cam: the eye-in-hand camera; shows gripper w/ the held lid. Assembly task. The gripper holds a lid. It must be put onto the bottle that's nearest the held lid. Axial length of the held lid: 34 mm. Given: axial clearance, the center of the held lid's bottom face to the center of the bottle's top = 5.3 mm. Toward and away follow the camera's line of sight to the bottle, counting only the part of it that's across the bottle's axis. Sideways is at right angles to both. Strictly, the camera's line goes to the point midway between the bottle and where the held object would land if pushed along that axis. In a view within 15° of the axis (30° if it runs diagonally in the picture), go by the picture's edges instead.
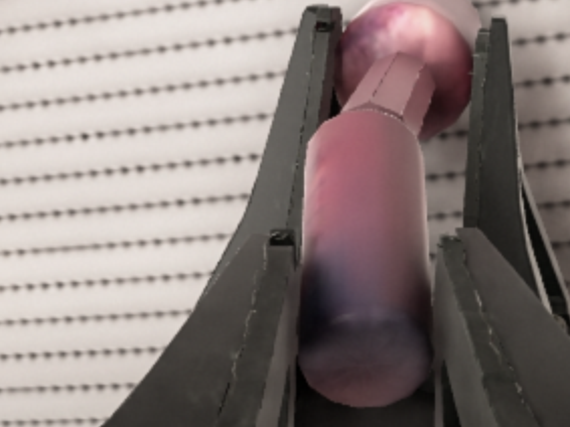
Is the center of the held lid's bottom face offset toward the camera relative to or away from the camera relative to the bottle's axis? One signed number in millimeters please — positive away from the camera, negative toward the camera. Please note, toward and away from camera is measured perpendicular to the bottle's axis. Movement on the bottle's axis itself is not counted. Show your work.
Leading end at (364, 155), bottle at (371, 144)
Gap along the axis ≈ 5.3 mm
Pushed straight on, it lands at (370, 141)
Its miss has a component of 1.6 px toward the camera
Scale that way ≈ 6.54 px/mm
Offset = 1.6 / 6.54 = 0.2 mm
=> -0.2

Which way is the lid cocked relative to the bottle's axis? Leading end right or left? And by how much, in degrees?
left, 16 degrees

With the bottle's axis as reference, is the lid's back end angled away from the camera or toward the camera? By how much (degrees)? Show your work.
Leading end at (364, 155)
30 mm back along its center line: (365, 336)
If it were straight, that would be at (313, 260)
The difference has a component of 54.0 px away from the camera
At about 8.56 px/mm, that's 54.0 / 8.56 = 6.3 mm
Its back end leans asin(6.3 / 30) = 12° that way, so its leading end points toward the camera
=> away, 12 degrees

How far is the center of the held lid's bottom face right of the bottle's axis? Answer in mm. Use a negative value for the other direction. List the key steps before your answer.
Leading end at (364, 155), bottle at (371, 144)
Gap along the axis ≈ 5.3 mm
Pushed straight on, it lands at (370, 141)
Its miss has a component of 1.8 px left
Scale that way ≈ 7.01 px/mm
Offset = 1.8 / 7.01 = 0.3 mm
=> -0.3
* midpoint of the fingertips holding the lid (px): (364, 275)
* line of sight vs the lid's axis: 39 degrees
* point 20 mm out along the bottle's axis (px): (343, 201)
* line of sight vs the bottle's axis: 22 degrees
